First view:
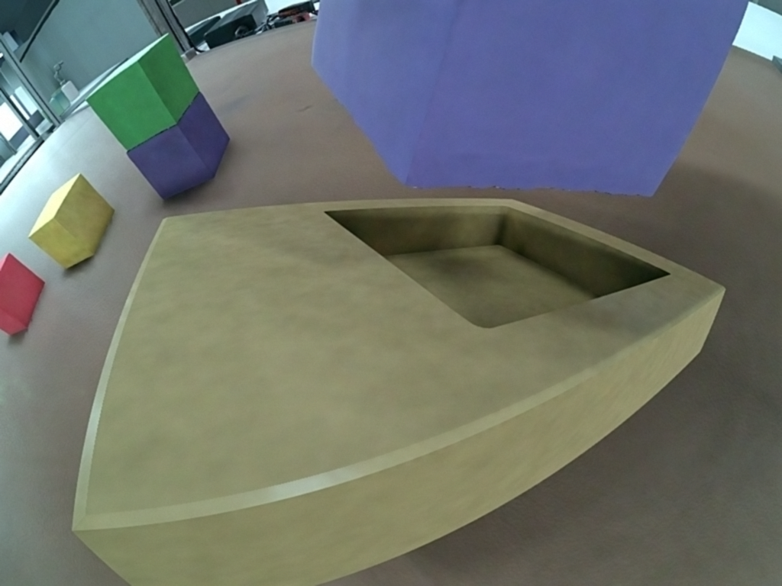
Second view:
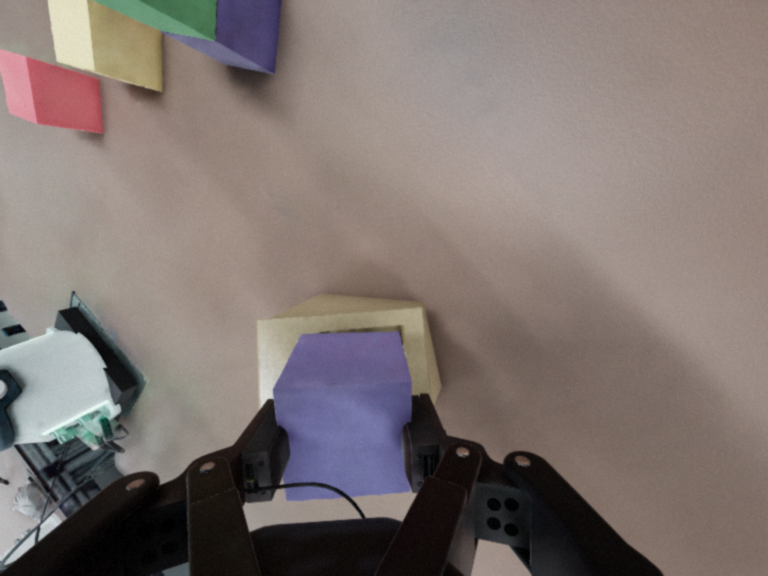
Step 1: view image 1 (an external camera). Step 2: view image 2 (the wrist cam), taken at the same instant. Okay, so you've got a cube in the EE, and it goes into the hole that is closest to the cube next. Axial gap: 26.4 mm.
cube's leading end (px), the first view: (479, 116)
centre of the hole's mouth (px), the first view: (500, 237)
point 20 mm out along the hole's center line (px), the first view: (512, 150)
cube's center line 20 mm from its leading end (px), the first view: (508, 27)
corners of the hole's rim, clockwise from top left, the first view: (321, 211), (505, 205), (672, 274), (479, 331)
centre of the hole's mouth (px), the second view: (364, 371)
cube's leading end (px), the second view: (351, 373)
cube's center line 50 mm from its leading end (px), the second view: (347, 429)
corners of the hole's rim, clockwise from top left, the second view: (316, 331), (404, 324), (411, 411), (321, 421)
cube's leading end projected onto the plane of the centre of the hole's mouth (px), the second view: (352, 368)
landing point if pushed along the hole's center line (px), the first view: (465, 235)
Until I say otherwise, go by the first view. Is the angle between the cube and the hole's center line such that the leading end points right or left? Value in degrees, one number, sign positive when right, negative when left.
-13
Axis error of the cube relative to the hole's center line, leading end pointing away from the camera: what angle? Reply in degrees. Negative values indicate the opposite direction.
19
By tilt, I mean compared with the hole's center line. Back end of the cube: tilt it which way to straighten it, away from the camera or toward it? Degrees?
Away from the camera, 19°
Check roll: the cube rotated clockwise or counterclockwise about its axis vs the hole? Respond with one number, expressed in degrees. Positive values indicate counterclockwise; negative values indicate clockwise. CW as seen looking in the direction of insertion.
-3
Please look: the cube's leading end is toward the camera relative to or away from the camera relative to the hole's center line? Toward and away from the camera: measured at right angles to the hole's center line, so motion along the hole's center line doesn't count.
toward
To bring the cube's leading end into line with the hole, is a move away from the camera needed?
yes
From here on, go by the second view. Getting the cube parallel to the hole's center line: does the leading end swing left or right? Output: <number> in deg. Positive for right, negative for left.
-1
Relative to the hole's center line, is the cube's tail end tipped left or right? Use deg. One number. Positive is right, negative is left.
-1
